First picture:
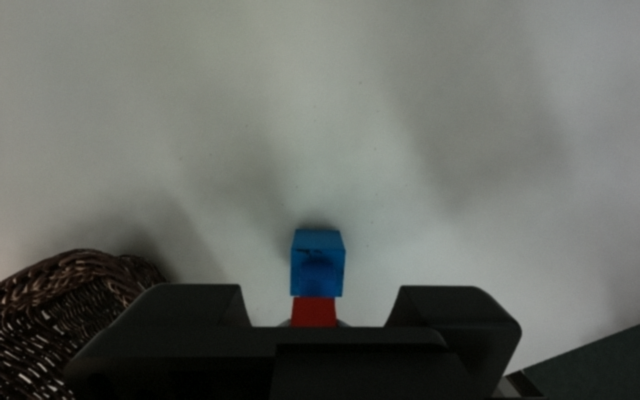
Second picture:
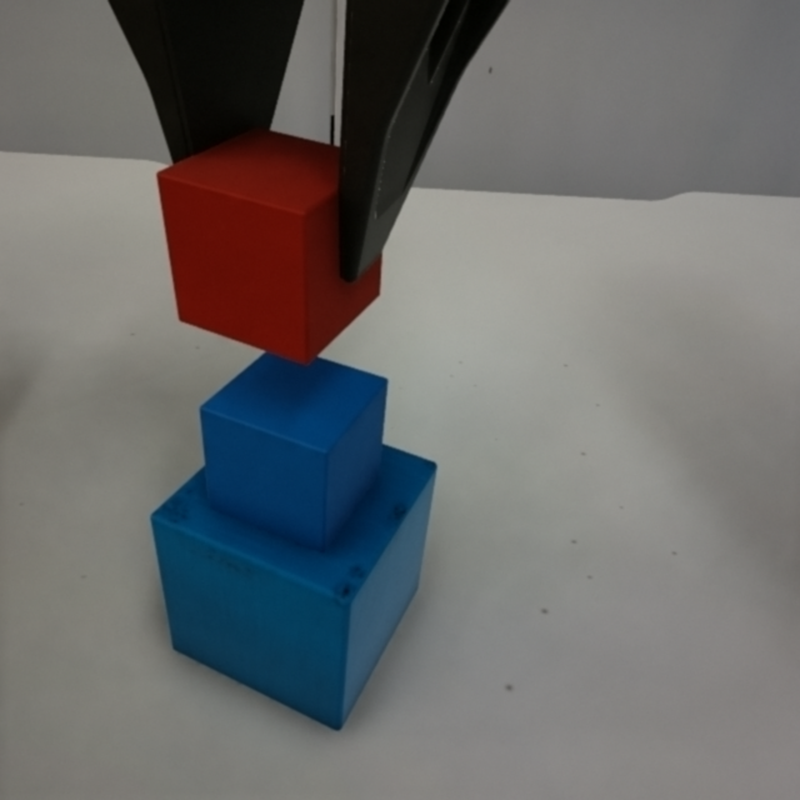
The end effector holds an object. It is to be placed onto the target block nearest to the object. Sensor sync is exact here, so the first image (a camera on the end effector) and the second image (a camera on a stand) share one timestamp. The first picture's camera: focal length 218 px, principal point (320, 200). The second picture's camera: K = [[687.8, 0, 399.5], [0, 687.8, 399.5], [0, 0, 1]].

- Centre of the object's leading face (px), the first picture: (312, 313)
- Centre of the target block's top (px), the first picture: (317, 296)
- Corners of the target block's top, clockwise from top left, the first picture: (299, 280), (336, 280), (334, 312), (298, 312)
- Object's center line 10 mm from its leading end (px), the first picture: (312, 324)
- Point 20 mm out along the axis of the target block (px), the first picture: (317, 315)
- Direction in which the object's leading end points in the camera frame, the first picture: [-0.03, -0.29, 0.96]
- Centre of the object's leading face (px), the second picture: (284, 308)
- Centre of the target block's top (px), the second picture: (298, 390)
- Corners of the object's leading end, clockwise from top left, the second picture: (177, 322), (265, 260), (381, 296), (307, 367)
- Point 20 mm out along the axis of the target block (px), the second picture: (298, 306)
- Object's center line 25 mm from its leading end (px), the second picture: (278, 185)
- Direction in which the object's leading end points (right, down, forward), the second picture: [-0.07, 0.78, 0.62]
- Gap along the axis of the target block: 18 mm
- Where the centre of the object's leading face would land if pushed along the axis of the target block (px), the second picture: (285, 385)
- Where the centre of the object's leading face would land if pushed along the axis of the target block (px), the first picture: (313, 296)
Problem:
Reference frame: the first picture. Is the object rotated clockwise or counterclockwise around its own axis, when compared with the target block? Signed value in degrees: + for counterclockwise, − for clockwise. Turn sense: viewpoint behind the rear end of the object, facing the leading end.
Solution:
-2
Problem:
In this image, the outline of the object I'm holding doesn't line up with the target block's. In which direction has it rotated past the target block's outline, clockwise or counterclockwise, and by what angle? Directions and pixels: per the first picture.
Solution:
Clockwise, 2°.
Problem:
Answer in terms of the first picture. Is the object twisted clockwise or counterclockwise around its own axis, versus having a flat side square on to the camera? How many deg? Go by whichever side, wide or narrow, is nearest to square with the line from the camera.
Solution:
Clockwise, 3 degrees
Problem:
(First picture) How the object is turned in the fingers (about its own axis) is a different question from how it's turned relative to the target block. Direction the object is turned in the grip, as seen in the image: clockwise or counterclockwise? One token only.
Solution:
clockwise
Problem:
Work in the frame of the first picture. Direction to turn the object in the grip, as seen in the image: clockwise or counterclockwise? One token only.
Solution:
counterclockwise
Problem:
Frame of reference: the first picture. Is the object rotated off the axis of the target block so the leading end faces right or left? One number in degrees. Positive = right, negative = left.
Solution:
-1
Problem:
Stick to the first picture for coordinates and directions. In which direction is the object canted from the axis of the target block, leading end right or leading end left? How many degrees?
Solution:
Left, 1 degree
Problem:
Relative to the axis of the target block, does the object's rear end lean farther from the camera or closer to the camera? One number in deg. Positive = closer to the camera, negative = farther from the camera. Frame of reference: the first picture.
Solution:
-4
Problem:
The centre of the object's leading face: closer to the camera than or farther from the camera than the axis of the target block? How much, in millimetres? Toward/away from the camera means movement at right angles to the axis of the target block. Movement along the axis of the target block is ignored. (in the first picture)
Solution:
0 mm
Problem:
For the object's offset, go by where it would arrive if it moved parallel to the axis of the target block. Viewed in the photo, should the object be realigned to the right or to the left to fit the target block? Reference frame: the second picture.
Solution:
Right
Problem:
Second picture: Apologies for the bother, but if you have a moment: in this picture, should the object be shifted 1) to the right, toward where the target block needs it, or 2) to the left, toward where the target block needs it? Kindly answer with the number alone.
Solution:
1
